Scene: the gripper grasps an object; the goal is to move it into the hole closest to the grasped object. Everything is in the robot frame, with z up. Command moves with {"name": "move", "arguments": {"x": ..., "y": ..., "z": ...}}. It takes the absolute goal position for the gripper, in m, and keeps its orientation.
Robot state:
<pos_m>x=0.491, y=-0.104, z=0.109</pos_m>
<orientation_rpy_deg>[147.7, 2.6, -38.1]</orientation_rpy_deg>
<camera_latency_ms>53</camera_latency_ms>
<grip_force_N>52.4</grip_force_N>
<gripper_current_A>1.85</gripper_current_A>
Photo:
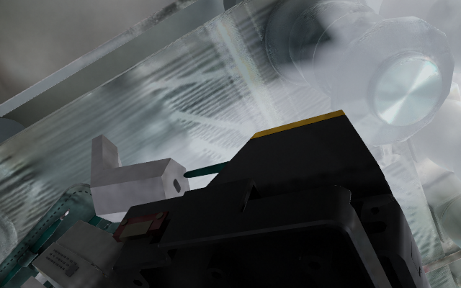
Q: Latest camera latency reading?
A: 53 ms
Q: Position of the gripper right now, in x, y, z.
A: x=0.491, y=-0.104, z=0.109
